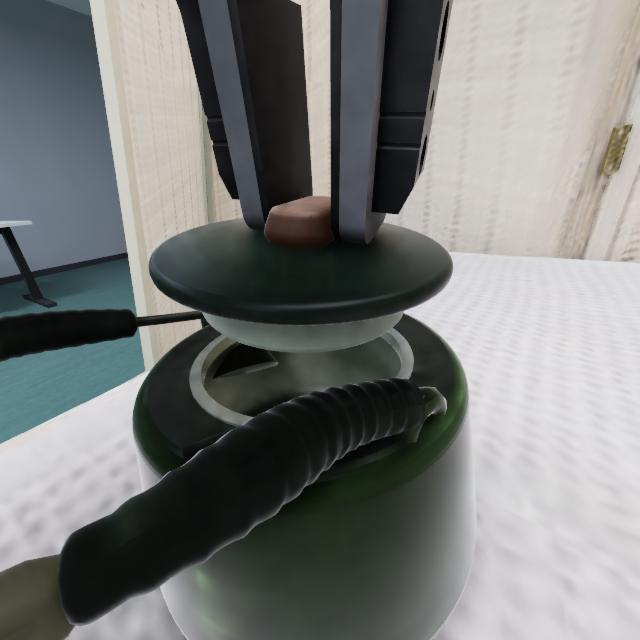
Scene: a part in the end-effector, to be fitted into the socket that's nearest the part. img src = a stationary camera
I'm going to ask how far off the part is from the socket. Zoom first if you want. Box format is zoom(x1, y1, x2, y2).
zoom(120, 150, 500, 530)
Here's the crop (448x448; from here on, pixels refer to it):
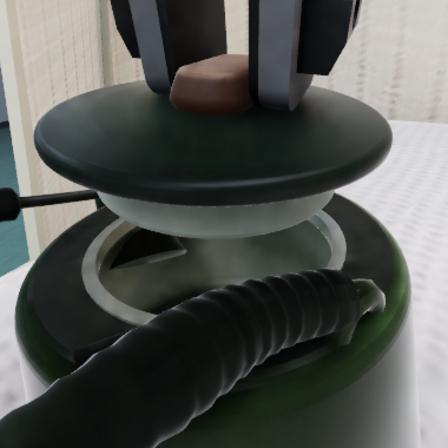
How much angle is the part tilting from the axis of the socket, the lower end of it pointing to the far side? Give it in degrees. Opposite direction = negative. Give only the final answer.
+6
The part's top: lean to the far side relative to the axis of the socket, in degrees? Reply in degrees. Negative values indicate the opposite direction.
-6
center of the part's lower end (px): (218, 172)
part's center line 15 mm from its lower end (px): (217, 99)
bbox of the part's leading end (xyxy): [96, 133, 335, 242]
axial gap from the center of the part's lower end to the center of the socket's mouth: 17.0 mm
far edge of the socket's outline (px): (211, 191)
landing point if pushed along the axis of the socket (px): (224, 243)
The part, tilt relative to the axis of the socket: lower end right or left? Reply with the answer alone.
left
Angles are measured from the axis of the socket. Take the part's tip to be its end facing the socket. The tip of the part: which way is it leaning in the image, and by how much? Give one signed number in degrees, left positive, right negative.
4°
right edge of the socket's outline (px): (327, 224)
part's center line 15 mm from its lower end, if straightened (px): (211, 97)
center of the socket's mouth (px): (214, 235)
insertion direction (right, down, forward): [0.06, 0.91, 0.41]
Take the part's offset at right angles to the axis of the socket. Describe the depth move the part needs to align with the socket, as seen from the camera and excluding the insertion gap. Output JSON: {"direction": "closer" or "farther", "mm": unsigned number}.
{"direction": "farther", "mm": 4.2}
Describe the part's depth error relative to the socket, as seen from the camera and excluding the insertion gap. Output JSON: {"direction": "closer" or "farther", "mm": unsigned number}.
{"direction": "closer", "mm": 4.2}
